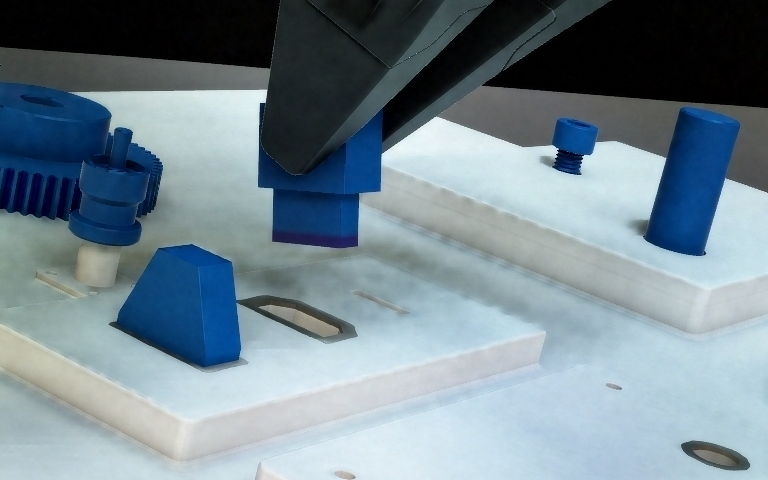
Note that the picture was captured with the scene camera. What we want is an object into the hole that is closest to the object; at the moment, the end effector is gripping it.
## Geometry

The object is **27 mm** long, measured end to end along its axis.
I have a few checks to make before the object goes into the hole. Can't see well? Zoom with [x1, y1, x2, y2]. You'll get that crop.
[190, 140, 440, 390]
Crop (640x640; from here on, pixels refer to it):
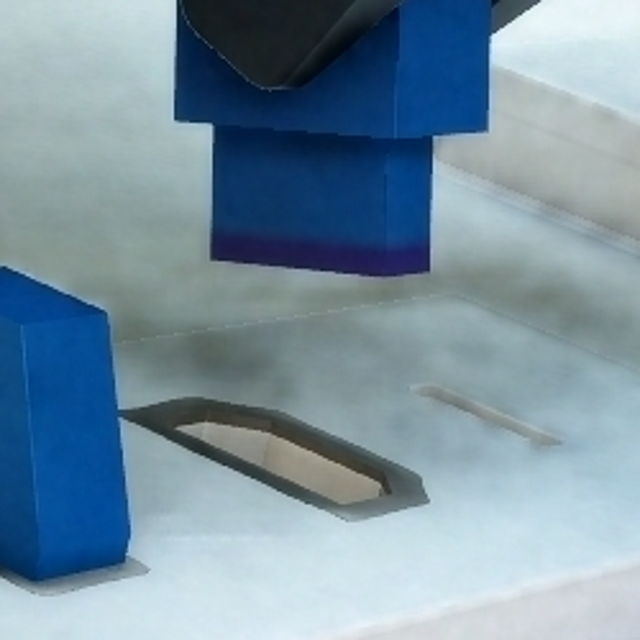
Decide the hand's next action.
Swing the object's top 11.4° right and 8.9° to the near side, pivoting on its lower end. Then guide it straight in.
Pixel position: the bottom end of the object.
[327, 265]
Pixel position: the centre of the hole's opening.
[288, 453]
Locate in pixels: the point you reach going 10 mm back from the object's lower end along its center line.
[330, 133]
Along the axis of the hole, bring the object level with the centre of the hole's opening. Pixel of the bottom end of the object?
[284, 452]
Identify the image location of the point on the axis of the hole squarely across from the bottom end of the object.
[330, 266]
